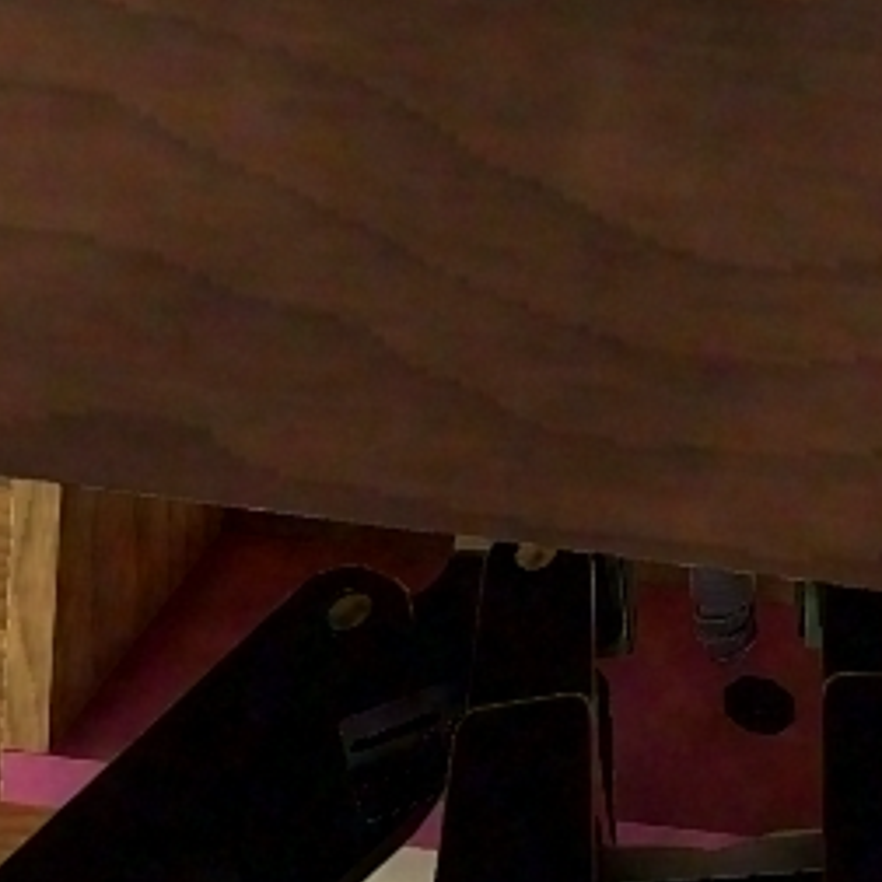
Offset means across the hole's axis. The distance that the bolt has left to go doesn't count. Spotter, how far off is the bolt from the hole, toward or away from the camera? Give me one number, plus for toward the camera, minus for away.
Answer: +3.2 mm
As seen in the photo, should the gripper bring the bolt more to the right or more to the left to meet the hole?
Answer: It should bring it more to the right.
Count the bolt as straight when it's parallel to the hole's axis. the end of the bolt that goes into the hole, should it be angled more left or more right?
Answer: left
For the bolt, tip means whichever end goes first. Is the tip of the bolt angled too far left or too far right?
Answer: Too far right
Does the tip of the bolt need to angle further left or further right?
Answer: Further left
